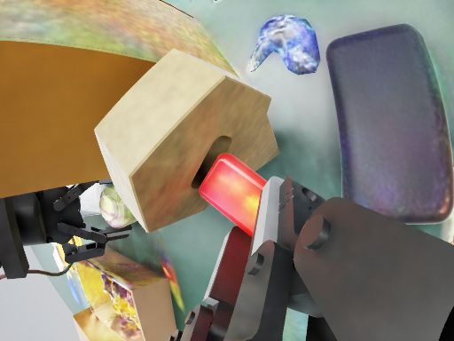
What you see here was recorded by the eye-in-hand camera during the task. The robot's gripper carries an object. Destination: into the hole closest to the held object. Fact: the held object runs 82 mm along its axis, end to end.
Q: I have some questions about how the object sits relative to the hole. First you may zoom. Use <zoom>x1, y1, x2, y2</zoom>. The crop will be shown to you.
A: <zoom>160, 110, 280, 230</zoom>
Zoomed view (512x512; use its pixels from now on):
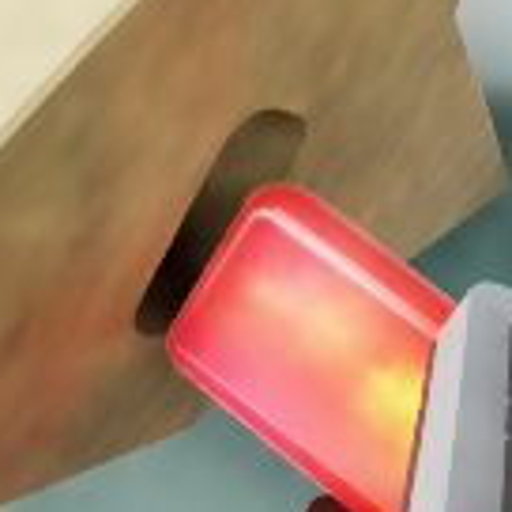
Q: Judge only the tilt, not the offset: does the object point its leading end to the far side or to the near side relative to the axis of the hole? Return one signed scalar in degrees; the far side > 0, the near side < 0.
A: -7
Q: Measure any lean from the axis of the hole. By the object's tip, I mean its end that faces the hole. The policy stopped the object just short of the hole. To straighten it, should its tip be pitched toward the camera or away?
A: Its tip should be pitched away from the camera.
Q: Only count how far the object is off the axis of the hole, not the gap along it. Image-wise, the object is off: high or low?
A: Low
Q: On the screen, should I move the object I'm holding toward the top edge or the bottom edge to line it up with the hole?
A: top
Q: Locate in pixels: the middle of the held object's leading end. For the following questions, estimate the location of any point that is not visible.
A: (214, 261)
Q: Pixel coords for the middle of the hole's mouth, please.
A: (219, 229)
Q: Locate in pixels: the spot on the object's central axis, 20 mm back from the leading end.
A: (366, 383)
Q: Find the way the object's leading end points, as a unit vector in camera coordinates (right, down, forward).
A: [-0.77, -0.60, 0.23]
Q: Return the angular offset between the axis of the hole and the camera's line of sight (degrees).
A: 65°
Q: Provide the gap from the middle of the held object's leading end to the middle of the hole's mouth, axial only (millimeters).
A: 2 mm
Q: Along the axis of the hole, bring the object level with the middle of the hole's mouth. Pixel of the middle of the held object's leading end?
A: (200, 248)
